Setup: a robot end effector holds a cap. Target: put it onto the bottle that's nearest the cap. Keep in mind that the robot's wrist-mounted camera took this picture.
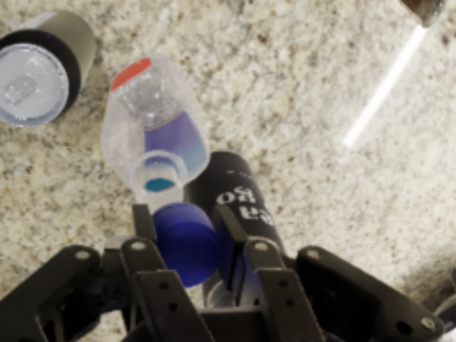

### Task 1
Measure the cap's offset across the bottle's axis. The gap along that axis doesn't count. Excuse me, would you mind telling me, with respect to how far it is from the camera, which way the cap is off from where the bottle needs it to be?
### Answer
Too near the camera

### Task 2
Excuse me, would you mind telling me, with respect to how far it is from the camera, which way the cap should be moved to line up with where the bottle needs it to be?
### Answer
Farther from the camera
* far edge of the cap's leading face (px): [180, 263]
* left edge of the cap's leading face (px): [143, 238]
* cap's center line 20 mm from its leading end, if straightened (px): [181, 265]

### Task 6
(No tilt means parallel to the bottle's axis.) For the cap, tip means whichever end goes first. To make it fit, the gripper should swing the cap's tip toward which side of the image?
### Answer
Right

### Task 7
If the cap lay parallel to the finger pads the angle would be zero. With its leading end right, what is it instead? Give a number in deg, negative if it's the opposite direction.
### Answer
-1
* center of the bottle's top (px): [159, 195]
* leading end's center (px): [177, 233]
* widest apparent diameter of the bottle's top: 49 px
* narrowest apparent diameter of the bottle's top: 40 px

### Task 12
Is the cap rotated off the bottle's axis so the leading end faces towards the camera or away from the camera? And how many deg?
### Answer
away, 14 degrees

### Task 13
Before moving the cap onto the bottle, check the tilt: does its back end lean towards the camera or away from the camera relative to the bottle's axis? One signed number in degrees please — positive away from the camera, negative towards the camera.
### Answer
-14
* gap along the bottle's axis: 33.4 mm
